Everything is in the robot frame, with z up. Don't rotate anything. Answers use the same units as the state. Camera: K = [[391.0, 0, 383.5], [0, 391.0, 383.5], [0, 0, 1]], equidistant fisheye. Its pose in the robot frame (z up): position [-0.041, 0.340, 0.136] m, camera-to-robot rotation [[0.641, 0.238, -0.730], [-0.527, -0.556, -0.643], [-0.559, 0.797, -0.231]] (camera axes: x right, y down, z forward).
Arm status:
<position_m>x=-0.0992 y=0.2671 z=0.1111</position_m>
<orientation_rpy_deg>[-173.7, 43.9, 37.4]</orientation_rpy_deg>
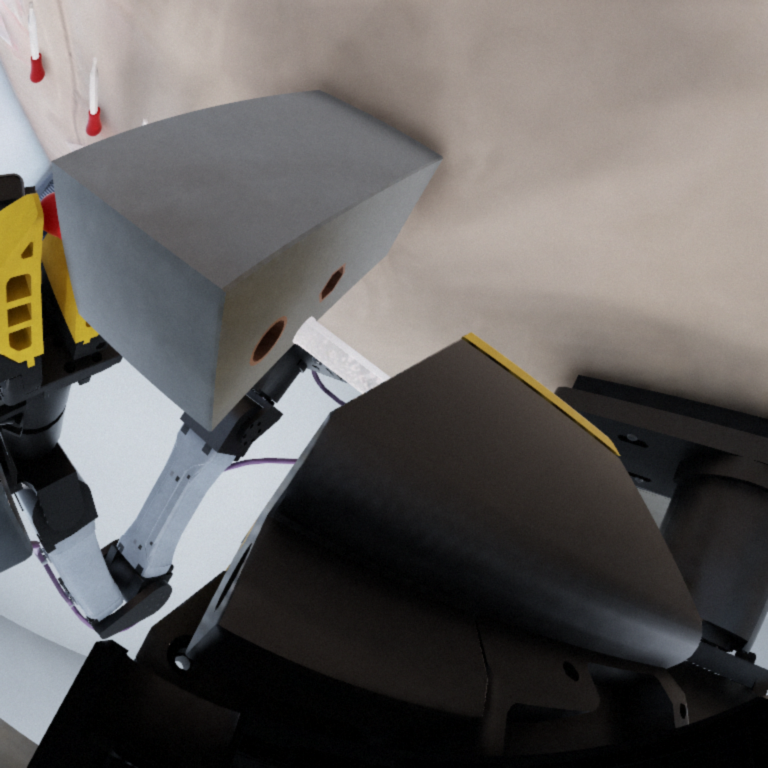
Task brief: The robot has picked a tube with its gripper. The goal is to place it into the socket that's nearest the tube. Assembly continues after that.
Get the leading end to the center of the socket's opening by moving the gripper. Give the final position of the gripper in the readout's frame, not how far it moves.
x=-0.0995 y=0.2718 z=0.1183
